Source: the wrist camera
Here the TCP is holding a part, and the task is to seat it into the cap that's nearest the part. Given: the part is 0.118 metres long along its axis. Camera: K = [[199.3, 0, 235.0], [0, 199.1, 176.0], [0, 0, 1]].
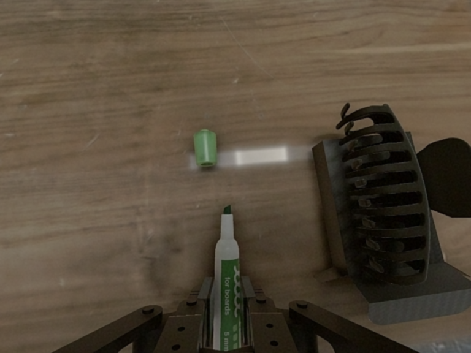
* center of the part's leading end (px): (228, 204)
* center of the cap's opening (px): (206, 164)
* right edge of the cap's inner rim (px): (213, 163)
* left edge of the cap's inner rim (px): (200, 164)
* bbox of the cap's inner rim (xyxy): [200, 162, 213, 165]
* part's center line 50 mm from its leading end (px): (228, 280)
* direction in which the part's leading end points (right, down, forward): [-0.01, -0.99, 0.16]
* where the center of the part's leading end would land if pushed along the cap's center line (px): (224, 161)
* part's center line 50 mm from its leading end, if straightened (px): (235, 280)
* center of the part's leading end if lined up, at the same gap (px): (210, 206)
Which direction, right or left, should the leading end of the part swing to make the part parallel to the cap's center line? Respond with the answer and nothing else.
left
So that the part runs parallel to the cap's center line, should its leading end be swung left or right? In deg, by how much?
left, 5 degrees
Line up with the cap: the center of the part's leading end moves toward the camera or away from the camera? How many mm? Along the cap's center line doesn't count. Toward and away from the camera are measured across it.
Hard to tell from this view: somewhere between 3.0 mm away and 17.0 mm away. A closer look or another angle would help.
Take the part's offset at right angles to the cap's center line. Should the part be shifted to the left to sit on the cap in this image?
Yes
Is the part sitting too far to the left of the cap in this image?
No
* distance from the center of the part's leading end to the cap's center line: 14.1 mm
